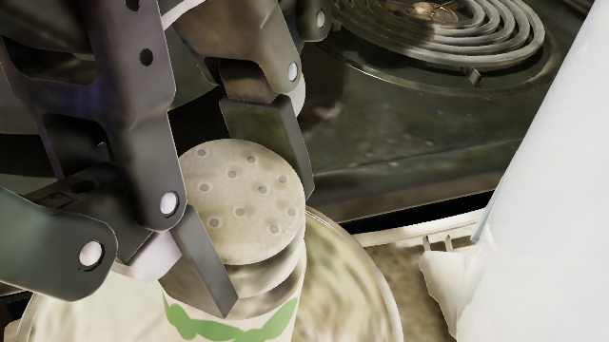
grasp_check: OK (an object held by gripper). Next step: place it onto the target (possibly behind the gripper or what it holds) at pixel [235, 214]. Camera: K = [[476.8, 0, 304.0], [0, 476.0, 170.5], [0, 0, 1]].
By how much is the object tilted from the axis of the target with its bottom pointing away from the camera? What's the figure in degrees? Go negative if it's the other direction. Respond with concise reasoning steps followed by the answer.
If it were straight, the object would be seen about 42° from end-on
It's seen about 32° from end-on
Its upper end leans 42 - 32 = 10° toward the camera, so its bottom points away from the camera
Final answer: 10
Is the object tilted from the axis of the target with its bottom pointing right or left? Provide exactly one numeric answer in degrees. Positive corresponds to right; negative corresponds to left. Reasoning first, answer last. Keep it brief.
Bottom at (234, 202)
10 mm back along its center line: (239, 182)
If it were straight, that would be at (235, 177)
The difference has a component of 4.5 px right
At about 3.8 px/mm, that's 4.5 / 3.8 = 1.2 mm
Its upper end leans asin(1.2 / 10) = 7° that way, so its bottom points left
Final answer: -7
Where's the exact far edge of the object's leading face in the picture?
(237, 147)
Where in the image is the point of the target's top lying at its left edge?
(162, 214)
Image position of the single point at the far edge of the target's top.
(236, 165)
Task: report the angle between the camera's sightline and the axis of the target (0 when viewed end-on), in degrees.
41 degrees
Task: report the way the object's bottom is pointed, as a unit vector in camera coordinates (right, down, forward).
[-0.24, 0.57, 0.78]
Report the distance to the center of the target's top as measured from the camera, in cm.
13.9 cm
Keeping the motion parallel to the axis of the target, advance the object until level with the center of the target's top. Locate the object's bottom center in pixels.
(234, 213)
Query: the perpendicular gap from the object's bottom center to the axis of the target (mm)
0.5 mm
